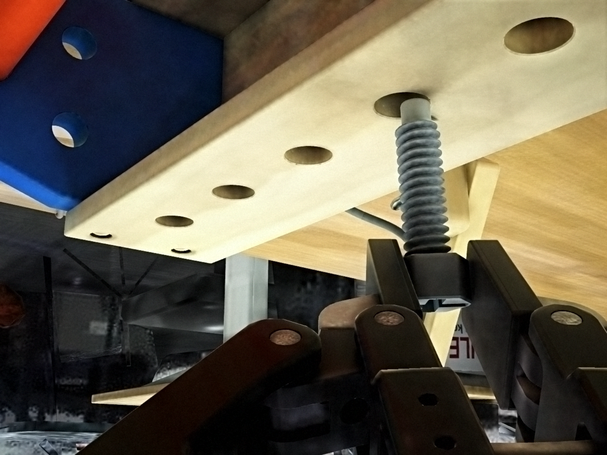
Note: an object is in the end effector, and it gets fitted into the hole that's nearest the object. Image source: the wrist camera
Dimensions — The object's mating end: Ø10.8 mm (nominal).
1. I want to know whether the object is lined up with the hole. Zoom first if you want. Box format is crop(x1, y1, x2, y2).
crop(270, 20, 540, 290)
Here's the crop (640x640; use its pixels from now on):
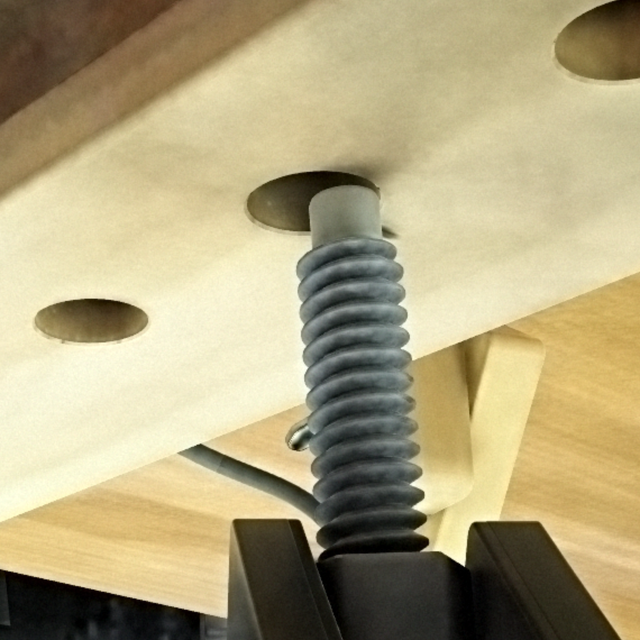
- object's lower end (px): [343, 198]
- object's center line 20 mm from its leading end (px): [358, 375]
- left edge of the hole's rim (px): [246, 209]
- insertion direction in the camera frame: [0.00, -0.95, 0.31]
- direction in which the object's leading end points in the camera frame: [-0.03, -0.95, 0.30]
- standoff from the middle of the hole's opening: 1.9 mm
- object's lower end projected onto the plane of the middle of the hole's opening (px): [342, 182]

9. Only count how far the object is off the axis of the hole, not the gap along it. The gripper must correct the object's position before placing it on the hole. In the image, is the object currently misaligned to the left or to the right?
To the right

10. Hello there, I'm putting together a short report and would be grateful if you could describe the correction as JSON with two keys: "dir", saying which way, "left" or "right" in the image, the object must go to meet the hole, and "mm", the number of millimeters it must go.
{"dir": "left", "mm": 3.2}

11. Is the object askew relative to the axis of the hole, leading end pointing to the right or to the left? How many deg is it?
1° left

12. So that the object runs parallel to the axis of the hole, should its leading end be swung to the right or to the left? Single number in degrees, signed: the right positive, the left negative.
1

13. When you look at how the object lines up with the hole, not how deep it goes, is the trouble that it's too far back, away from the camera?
No

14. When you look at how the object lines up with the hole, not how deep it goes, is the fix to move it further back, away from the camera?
Yes
